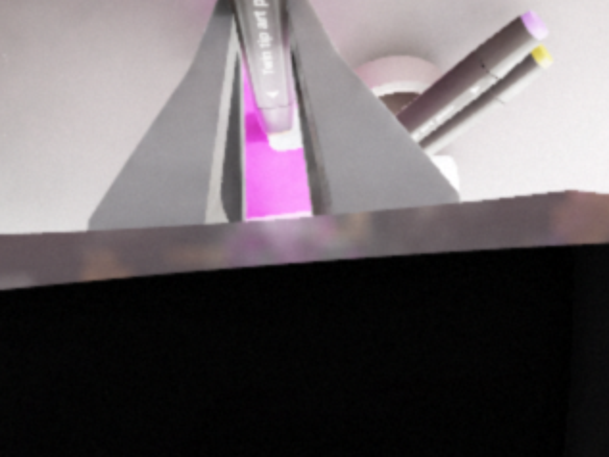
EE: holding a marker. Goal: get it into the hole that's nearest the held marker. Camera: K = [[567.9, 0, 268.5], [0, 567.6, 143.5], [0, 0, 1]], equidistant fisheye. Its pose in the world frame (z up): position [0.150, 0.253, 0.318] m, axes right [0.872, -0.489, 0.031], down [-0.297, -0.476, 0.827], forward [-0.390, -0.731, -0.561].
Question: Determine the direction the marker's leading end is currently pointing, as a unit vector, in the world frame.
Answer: [-0.41, -0.88, -0.24]
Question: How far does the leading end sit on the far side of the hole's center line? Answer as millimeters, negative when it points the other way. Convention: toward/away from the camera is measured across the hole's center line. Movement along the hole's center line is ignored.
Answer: 2.5
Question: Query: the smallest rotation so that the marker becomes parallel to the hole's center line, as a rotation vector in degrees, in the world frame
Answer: [-13, 5, 6]
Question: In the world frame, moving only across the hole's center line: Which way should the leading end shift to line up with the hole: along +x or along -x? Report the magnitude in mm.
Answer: +x, 4.4 mm
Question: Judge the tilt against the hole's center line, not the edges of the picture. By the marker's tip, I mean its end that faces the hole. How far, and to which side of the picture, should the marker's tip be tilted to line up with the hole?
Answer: 3.1° to the right
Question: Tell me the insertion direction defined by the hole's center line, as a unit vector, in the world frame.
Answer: [-0.33, -0.94, 0.00]
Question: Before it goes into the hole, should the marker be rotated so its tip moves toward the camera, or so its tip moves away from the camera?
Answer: It should be rotated so its tip moves toward the camera.
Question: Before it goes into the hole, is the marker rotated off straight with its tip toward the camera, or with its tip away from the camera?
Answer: It's rotated with its tip away from the camera.
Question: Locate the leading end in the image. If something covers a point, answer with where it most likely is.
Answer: [277, 122]
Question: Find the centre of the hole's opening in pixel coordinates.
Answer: [291, 128]
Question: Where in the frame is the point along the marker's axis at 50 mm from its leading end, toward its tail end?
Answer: [267, 57]
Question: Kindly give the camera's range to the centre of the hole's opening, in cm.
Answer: 20.9 cm
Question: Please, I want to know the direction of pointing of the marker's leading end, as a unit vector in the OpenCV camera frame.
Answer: [0.07, 0.34, 0.94]
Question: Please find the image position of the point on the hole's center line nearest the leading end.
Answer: [290, 124]
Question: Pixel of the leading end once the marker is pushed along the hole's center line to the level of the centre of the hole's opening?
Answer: [278, 126]
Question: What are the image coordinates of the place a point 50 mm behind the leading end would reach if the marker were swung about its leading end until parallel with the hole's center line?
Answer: [249, 26]
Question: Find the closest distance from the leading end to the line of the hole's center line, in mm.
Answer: 5.0 mm
